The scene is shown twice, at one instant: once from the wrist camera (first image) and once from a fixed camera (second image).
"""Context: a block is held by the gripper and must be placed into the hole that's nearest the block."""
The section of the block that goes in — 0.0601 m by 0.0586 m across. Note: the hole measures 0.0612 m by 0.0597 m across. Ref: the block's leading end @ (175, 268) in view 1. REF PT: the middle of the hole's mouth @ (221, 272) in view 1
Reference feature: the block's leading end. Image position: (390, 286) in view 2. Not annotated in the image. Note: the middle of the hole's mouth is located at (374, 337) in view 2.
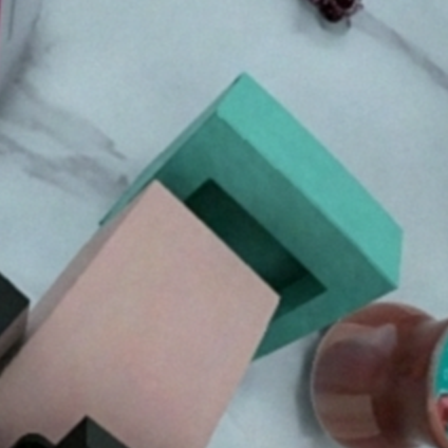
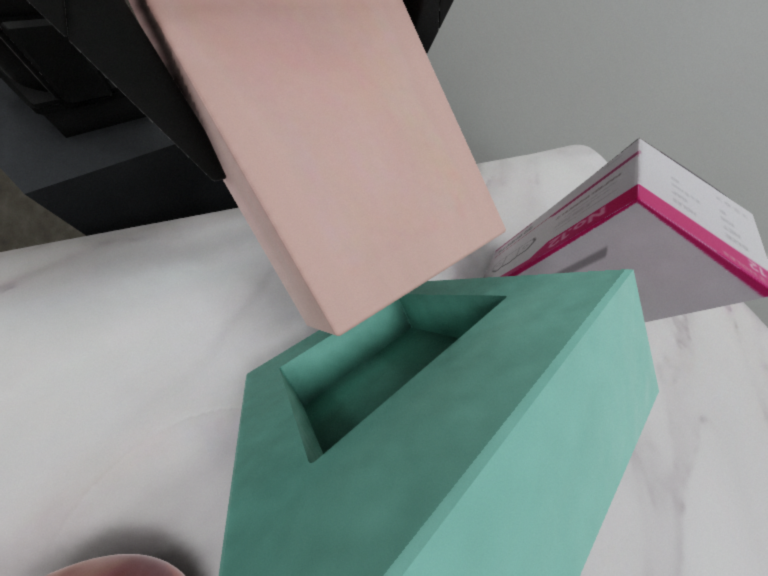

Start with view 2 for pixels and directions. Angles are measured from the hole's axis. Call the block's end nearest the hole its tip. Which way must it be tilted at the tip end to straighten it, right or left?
left

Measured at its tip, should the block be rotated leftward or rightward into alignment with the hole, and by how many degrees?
Leftward, 3°

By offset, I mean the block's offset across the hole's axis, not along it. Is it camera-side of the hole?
No.

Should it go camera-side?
Yes.

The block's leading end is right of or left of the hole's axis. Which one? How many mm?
Right, 12.9 mm

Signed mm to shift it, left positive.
12.9 mm

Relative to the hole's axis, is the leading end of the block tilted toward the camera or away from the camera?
Toward

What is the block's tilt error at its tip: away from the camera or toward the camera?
The tip is off by 7° toward the camera.
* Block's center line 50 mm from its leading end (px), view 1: (105, 373)
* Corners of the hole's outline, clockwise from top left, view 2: (279, 367), (396, 293), (508, 295), (308, 469)
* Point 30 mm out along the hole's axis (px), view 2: (333, 256)
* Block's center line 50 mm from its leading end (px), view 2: (323, 159)
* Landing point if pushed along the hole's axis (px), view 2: (403, 313)
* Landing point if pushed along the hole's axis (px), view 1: (186, 250)

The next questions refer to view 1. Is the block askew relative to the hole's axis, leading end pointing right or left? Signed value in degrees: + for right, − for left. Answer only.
2
